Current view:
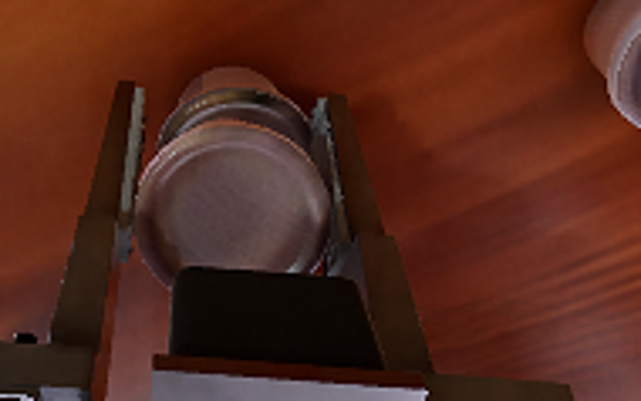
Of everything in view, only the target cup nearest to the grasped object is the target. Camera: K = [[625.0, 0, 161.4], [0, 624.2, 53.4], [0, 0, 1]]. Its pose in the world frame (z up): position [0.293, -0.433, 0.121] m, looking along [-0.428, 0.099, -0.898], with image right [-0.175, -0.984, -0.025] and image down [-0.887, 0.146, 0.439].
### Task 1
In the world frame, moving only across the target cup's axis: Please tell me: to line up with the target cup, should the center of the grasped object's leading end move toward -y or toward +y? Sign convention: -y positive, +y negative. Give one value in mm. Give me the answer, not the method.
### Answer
3.5
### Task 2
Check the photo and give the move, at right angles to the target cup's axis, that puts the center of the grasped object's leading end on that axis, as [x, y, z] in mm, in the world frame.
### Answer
[-0.3, -3.5, 0.0]
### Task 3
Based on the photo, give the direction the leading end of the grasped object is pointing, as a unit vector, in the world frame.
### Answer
[-0.27, 0.03, -0.96]
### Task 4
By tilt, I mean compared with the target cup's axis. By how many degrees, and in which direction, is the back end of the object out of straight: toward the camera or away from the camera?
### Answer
15°, toward the camera
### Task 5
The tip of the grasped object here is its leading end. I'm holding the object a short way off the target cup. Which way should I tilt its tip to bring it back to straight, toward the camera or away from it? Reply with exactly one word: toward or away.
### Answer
toward
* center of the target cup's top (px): (237, 163)
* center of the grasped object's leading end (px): (224, 177)
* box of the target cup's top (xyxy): [156, 93, 319, 226]
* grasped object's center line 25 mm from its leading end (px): (232, 222)
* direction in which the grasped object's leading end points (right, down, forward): [0.04, -0.18, 0.98]
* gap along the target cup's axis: 5.2 mm
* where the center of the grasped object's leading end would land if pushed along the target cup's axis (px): (223, 164)
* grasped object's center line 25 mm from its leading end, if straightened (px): (232, 250)
